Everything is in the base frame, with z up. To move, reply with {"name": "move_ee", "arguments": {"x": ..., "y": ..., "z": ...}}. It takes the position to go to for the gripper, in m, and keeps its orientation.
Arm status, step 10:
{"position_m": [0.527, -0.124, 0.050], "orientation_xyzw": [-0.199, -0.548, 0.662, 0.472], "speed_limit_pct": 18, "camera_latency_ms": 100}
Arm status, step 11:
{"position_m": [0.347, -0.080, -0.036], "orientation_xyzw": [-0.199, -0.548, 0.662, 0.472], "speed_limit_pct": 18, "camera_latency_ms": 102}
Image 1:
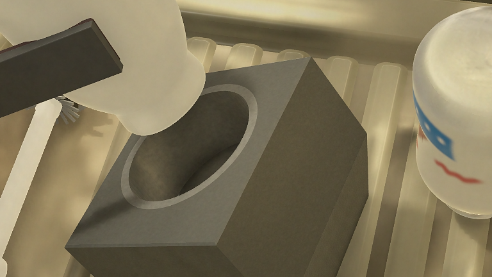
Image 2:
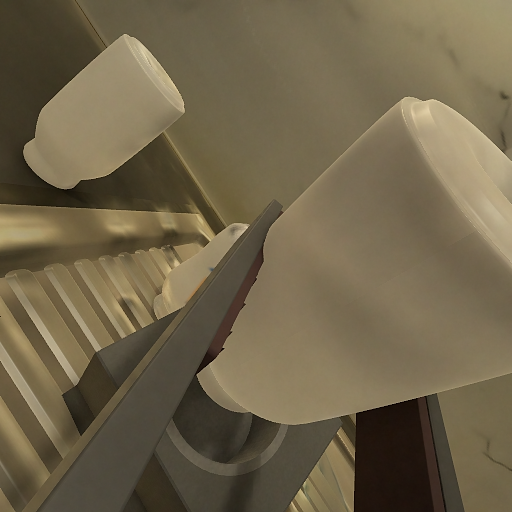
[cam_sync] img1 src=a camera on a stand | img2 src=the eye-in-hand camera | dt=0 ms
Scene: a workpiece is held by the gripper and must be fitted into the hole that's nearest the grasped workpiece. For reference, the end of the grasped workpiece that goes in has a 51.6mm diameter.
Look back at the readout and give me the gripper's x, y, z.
[0.347, -0.080, -0.036]
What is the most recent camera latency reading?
102 ms
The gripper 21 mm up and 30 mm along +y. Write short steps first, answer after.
Now at [0.347, -0.080, -0.036]
Move by [0.000, 0.030, 0.021]
x: 0.347 + 0.000 = 0.347
y: -0.080 + 0.030 = -0.050
z: -0.036 + 0.021 = -0.015
Answer: {"name": "move_ee", "arguments": {"x": 0.347, "y": -0.050, "z": -0.015}}
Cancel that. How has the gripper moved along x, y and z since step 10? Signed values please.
[-0.180, 0.044, -0.086]
